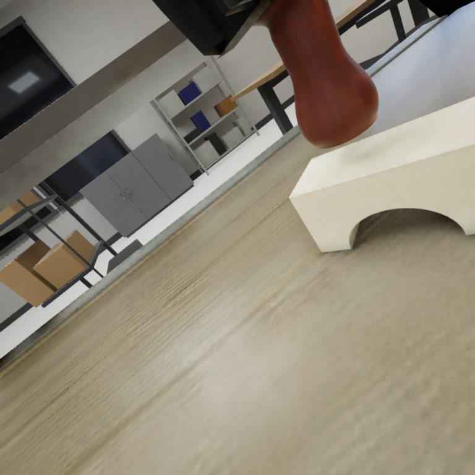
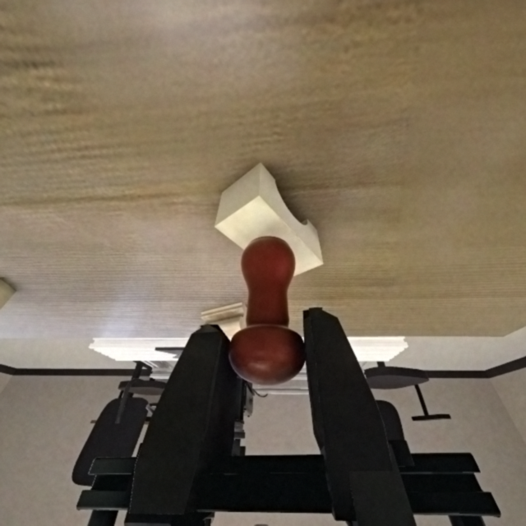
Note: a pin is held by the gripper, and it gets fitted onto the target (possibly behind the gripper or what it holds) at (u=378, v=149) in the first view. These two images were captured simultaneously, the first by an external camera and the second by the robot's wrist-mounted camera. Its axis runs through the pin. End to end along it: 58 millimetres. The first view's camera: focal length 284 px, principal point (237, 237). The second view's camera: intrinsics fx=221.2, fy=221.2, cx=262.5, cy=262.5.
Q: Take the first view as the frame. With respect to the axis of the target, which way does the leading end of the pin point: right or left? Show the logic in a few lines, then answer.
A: Leading end at (344, 130)
30 mm back along its center line: (307, 42)
If it were straight, that would be at (304, 43)
The difference has a component of 3.3 px right
At about 3.81 px/mm, that's 3.3 / 3.81 = 0.9 mm
Its tail end leans asin(0.9 / 30) = 2° that way, so its leading end points left
Answer: Left
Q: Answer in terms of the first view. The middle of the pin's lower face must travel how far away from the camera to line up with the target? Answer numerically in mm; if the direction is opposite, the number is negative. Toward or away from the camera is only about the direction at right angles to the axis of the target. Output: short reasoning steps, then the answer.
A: The first view: leading end at (344, 130), target at (378, 149)
The second view: leading end at (268, 250), target at (273, 247)
Let g be the gap along the axis, d the offset away from the first view's camera, and s the offset to the right in the first view
s ≈ -7.1 mm
In the first view it looks 10.8 mm out along the axis: 0.92 g + 0.39 d + 0.01 s = 10.8
In the second view it looks 1.4 mm out along the axis: 0.73 g - 0.55 d + 0.39 s = 1.4
Solving: g = 9.6 mm, d = 5.2 mm
Answer: -5.2
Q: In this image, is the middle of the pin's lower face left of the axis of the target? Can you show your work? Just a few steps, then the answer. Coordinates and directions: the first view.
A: Leading end at (344, 130), target at (378, 149)
Gap along the axis ≈ 9.6 mm
Pushed straight on, it lands at (355, 154)
Its miss has a component of 23.2 px left
Scale that way ≈ 3.29 px/mm
Offset = 23.2 / 3.29 = 7.1 mm
Answer: Yes
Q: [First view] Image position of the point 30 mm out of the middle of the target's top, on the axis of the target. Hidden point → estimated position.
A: (341, 61)
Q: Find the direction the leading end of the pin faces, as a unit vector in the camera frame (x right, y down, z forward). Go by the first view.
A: [0.54, 0.71, 0.45]
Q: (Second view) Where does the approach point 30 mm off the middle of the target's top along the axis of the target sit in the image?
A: (274, 295)
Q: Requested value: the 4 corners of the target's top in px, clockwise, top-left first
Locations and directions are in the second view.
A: (213, 226), (258, 195), (324, 264), (283, 281)
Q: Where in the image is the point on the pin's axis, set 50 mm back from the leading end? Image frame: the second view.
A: (266, 358)
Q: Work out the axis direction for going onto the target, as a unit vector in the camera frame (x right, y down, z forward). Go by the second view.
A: [0.02, -0.78, 0.62]
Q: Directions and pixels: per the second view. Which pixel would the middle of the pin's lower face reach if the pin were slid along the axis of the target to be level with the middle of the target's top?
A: (268, 236)
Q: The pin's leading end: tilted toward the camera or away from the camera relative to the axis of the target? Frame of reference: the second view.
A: Toward
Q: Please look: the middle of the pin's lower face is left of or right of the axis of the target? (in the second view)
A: Left
